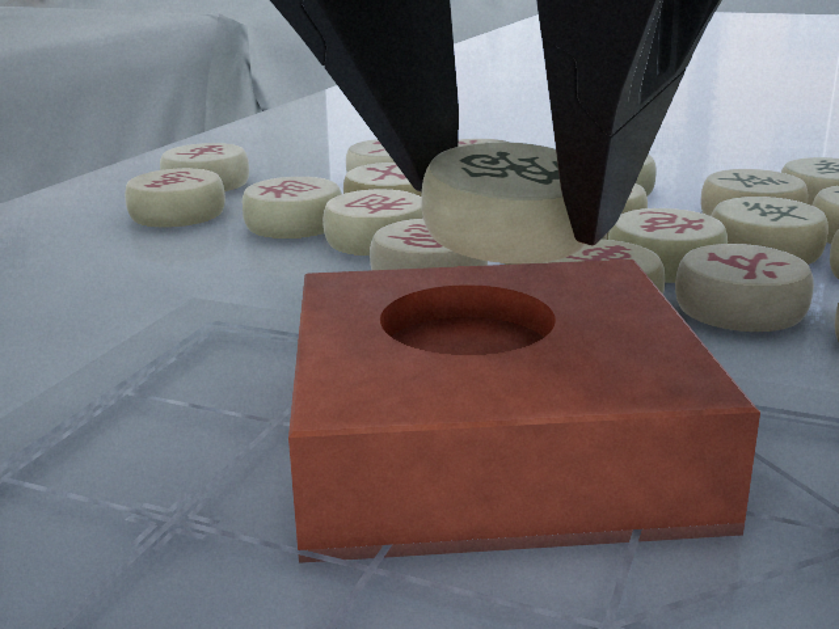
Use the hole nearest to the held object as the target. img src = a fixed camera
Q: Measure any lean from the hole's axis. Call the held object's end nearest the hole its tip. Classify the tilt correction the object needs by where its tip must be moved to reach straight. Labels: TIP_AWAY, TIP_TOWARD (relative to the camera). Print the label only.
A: TIP_TOWARD
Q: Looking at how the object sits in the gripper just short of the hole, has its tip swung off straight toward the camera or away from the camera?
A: Its tip has swung 5° away from the camera.
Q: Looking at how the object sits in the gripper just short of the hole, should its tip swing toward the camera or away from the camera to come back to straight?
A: Its tip should swing 5° toward the camera.
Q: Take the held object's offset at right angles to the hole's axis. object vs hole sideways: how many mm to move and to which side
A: 8.3 mm, left
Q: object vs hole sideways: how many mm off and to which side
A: 8.3 mm, right
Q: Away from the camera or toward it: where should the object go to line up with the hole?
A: Toward it
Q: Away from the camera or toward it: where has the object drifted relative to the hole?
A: Away from it
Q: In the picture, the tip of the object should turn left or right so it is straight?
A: right
